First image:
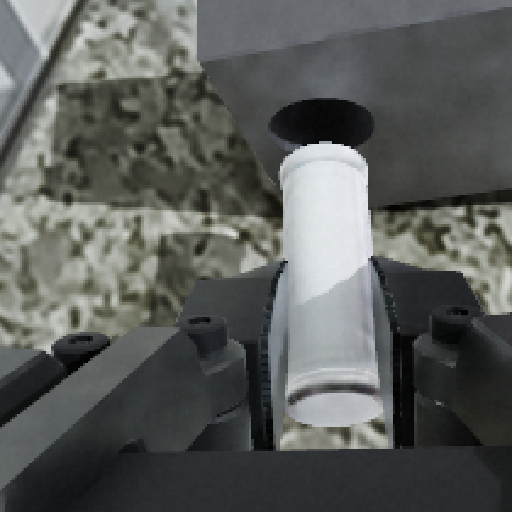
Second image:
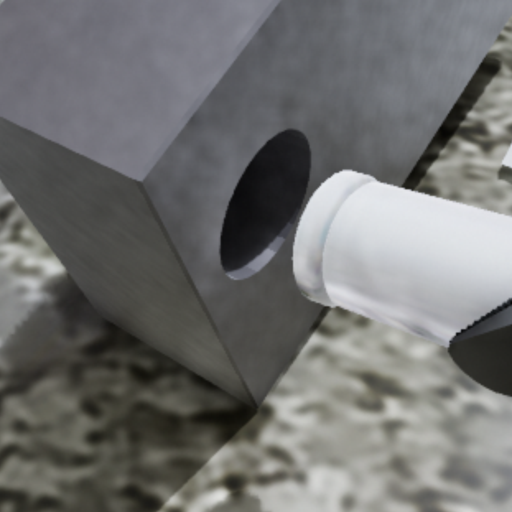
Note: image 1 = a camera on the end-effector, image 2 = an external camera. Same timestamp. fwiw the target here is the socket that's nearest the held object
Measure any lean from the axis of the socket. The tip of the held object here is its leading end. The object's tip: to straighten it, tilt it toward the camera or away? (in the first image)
Toward, by 10°.
